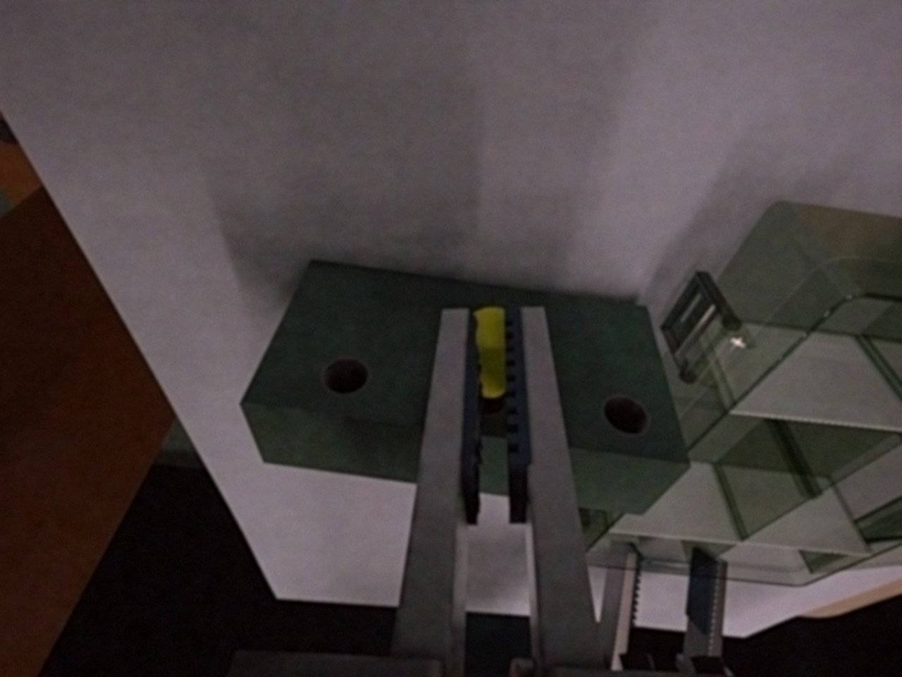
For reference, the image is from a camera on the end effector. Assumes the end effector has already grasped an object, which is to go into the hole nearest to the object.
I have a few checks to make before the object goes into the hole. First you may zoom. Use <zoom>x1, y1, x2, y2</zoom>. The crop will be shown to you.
<zoom>420, 280, 570, 430</zoom>
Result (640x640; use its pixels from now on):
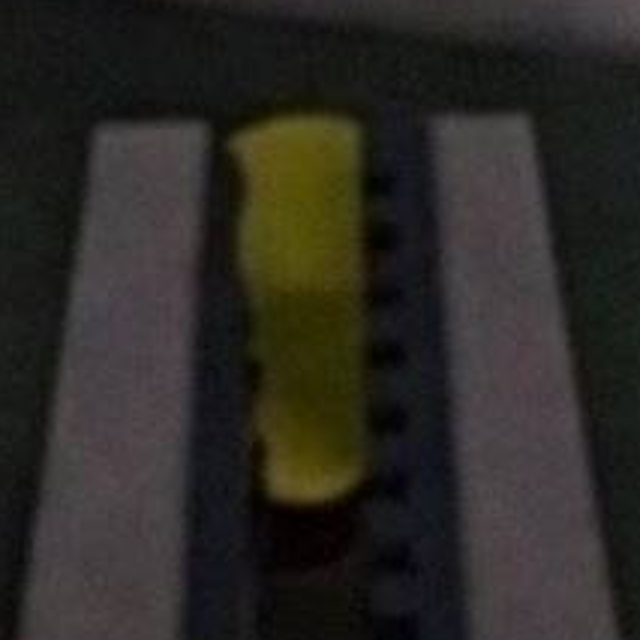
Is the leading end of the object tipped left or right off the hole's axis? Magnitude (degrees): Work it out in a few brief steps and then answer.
Leading end at [300, 456]
20 mm back along its center line: [309, 249]
If it were straight, that would be at [357, 242]
The difference has a component of 44.8 px left
At about 17.99 px/mm, that's 44.8 / 17.99 = 2.5 mm
Its rear end leans asin(2.5 / 20) = 7° that way, so its leading end points right
Answer: right, 7°
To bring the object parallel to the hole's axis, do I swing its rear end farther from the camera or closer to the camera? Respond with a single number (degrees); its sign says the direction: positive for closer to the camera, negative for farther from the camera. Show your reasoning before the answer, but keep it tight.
If it were straight, the object would be seen about 38° from end-on
It's seen about 35° from end-on
Its rear end leans 38 - 35 = 3° closer to the camera, so its leading end points farther from the camera
Answer: -3
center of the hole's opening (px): [281, 492]
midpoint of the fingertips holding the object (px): [315, 280]
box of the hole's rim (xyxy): [187, 416, 374, 572]
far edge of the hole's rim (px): [300, 420]
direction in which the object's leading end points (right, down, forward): [0.04, 0.65, 0.75]
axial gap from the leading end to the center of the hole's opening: 3.8 mm
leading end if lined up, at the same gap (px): [290, 456]
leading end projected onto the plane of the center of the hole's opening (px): [291, 491]
